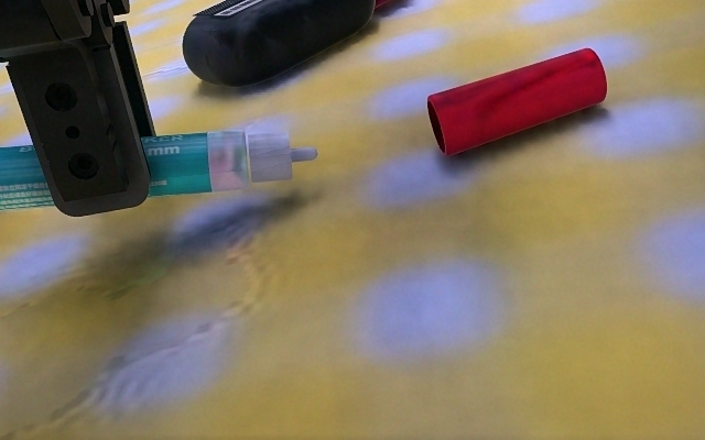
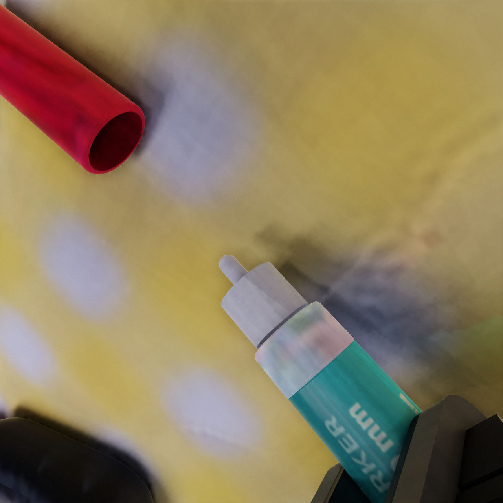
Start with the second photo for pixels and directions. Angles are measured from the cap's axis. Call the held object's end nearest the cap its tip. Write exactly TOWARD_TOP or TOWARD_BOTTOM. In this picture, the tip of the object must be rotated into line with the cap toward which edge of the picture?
TOWARD_BOTTOM
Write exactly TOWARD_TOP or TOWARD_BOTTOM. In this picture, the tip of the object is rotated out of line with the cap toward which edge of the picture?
TOWARD_TOP
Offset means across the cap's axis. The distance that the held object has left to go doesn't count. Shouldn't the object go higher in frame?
Yes
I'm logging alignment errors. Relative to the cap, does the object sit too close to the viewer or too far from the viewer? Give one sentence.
It sits too far from the viewer.
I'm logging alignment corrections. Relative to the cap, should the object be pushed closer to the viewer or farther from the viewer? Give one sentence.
It should be pushed closer to the viewer.
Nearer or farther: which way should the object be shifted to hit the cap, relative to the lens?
Nearer
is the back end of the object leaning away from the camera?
no
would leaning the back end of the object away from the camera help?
yes
